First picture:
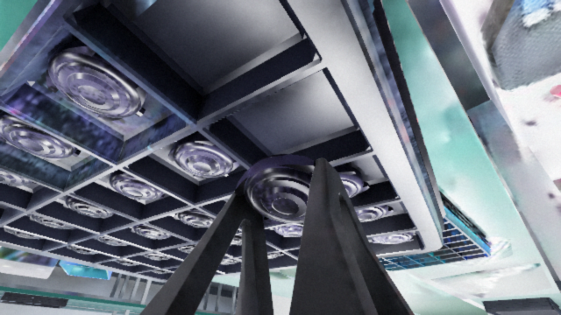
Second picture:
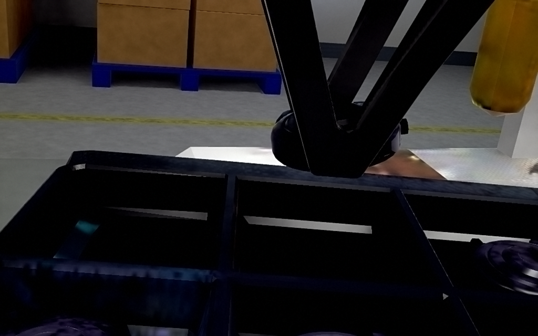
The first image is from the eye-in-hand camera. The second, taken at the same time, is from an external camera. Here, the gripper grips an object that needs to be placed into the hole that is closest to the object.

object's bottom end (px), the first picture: (289, 184)
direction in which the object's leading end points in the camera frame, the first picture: [0.16, -0.68, 0.72]
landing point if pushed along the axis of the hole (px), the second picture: (324, 223)
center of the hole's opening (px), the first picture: (290, 140)
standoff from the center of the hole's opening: 26 mm

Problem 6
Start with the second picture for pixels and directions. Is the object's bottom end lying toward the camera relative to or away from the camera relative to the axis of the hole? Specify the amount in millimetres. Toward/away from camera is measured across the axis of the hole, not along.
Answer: 0 mm
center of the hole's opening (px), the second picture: (324, 222)
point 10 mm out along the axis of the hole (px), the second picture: (328, 195)

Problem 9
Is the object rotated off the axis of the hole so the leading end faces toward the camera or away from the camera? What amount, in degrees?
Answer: away, 2°

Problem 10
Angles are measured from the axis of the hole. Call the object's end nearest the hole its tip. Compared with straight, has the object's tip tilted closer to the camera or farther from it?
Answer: Farther from the camera.
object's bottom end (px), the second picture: (336, 149)
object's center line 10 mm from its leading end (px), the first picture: (286, 201)
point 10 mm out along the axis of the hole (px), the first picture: (290, 155)

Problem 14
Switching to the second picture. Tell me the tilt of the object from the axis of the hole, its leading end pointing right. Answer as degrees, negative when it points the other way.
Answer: 12

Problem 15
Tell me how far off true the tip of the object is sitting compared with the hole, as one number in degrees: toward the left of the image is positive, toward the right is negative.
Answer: -12°
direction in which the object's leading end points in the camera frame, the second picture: [0.11, 0.92, 0.38]
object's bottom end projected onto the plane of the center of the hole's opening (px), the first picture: (290, 140)

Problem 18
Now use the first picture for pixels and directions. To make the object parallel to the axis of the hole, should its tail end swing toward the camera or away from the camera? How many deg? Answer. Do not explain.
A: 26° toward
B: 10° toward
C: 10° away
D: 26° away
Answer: C
